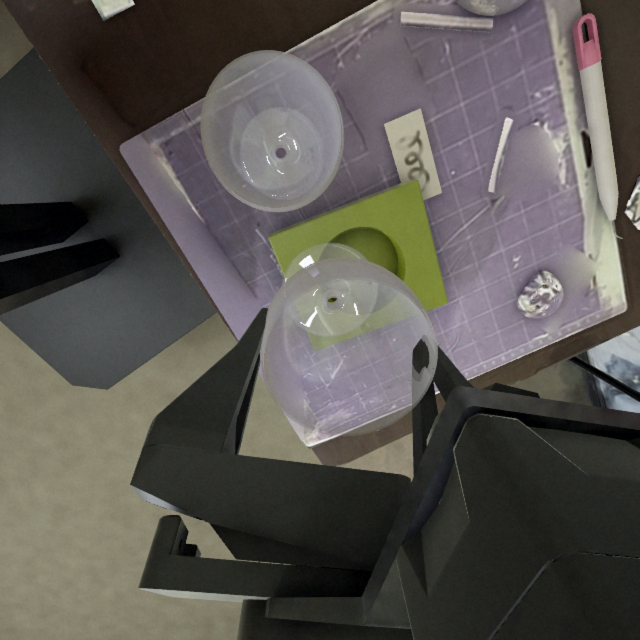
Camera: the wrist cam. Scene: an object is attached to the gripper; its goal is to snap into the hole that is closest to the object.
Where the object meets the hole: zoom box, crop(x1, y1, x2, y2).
crop(160, 150, 430, 420)
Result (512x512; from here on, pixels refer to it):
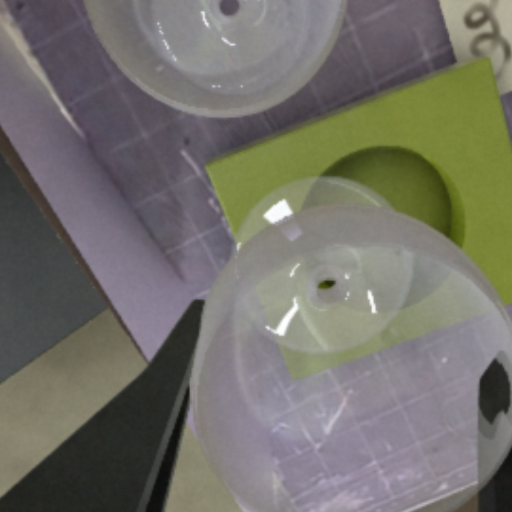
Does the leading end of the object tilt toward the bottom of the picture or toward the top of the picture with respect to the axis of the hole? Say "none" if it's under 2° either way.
none
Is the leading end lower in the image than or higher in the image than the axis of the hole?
lower
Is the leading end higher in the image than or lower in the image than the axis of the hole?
lower
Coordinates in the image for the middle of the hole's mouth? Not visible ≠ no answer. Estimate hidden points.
(381, 233)
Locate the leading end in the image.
(322, 268)
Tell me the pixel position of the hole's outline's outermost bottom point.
(378, 313)
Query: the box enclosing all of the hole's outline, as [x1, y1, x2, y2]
[297, 146, 465, 312]
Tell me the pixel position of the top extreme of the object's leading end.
(323, 175)
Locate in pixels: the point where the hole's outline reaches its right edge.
(465, 232)
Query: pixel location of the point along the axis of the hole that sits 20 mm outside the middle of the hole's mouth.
(390, 244)
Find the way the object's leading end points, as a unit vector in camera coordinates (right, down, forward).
[-0.06, -0.36, 0.93]
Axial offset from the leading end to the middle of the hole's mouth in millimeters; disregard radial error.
Hard to tell at this size: about 29 to 59 mm. A closer look would settle it.
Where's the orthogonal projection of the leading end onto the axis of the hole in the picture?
(402, 259)
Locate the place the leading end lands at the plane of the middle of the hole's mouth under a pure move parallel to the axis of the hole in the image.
(313, 240)
